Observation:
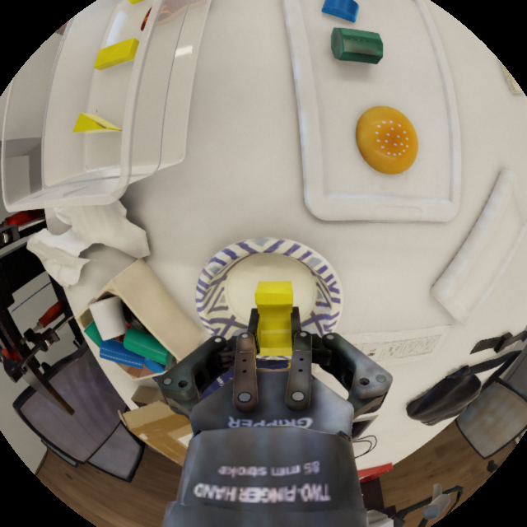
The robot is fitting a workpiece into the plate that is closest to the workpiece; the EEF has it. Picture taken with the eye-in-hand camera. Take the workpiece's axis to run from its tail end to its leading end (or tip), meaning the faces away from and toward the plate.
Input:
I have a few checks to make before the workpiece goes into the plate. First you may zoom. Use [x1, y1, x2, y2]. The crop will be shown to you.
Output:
[190, 190, 420, 420]
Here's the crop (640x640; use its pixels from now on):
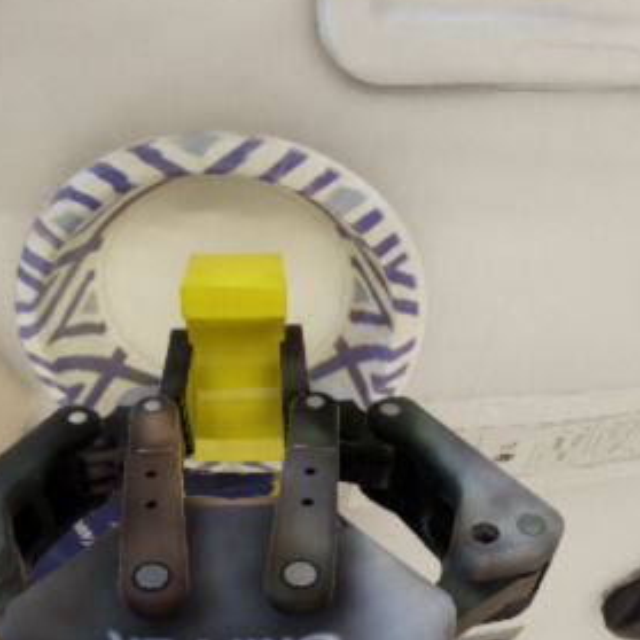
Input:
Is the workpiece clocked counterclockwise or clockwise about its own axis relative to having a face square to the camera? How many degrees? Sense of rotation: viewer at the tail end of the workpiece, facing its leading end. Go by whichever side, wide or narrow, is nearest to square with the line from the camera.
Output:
counterclockwise, 5°
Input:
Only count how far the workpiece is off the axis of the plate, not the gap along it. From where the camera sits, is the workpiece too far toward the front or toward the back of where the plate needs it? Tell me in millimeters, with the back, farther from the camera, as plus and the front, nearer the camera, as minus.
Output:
-10.6 mm
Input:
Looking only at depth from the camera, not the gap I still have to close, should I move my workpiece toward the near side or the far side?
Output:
Toward the far side.
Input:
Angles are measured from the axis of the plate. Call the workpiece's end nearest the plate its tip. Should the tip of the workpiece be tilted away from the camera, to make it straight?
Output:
No
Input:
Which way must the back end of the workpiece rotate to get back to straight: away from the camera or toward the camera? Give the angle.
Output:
Away from the camera, 10°
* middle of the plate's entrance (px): x=217, y=343
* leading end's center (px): x=238, y=338
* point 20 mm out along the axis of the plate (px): x=214, y=379
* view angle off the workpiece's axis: 26°
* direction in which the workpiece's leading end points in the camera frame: [0.08, -0.23, 0.97]
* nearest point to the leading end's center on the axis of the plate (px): x=216, y=362
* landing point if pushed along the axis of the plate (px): x=239, y=320
